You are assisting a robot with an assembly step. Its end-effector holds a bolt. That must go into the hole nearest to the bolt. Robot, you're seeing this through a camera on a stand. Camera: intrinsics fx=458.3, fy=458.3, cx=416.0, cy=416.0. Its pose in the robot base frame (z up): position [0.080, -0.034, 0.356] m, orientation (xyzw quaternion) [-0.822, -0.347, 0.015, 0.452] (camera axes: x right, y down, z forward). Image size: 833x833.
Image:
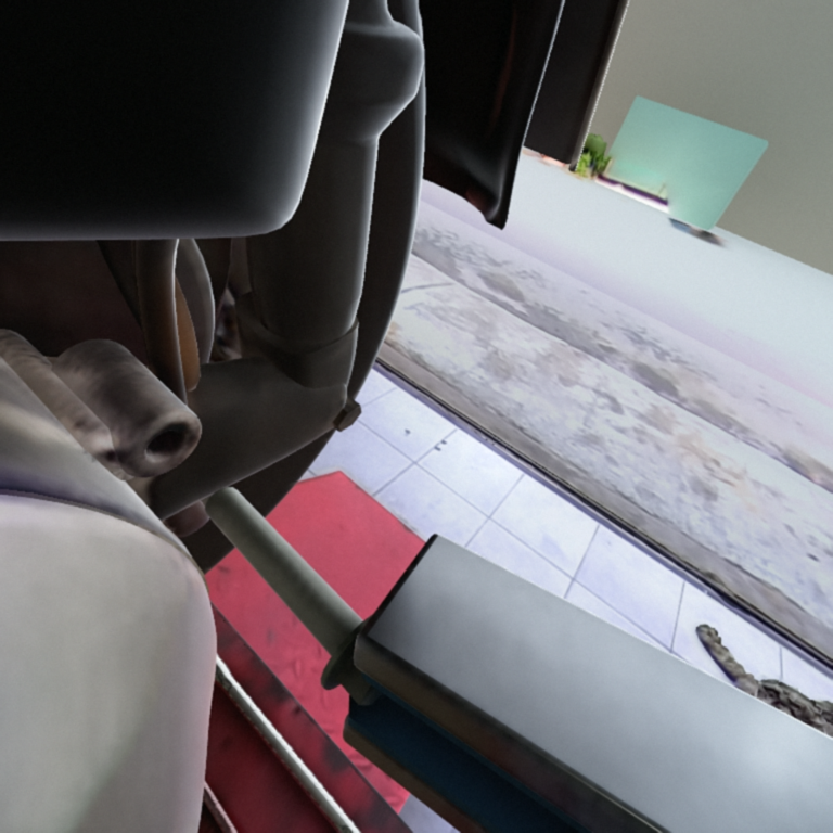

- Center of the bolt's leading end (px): (220, 499)
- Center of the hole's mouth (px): (165, 446)
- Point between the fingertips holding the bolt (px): (393, 637)
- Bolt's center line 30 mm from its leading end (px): (336, 625)
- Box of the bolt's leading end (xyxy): [202, 485, 236, 514]
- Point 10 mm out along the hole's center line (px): (198, 479)
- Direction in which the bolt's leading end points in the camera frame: [-0.73, -0.50, 0.45]
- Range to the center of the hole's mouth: 9.5 cm
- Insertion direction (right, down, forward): [-0.76, -0.56, 0.34]
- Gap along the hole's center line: 16 mm
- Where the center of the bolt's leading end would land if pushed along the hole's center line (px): (165, 445)
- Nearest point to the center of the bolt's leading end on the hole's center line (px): (219, 500)
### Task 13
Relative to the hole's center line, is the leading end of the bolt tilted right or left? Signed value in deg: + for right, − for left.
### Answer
2
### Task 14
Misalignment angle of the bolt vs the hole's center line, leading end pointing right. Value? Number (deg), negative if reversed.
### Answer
2
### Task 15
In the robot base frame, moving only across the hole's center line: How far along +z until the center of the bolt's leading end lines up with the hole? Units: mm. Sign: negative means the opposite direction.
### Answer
0
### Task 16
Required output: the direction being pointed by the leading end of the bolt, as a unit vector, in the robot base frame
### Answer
[-0.99, 0.08, -0.10]
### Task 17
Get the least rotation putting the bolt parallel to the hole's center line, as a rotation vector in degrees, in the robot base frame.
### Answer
[0, 6, 5]
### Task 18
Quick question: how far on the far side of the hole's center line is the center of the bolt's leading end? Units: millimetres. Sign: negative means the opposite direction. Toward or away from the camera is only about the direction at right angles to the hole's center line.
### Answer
0
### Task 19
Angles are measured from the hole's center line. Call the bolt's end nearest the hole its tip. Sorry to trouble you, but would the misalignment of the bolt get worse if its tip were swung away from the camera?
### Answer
Yes
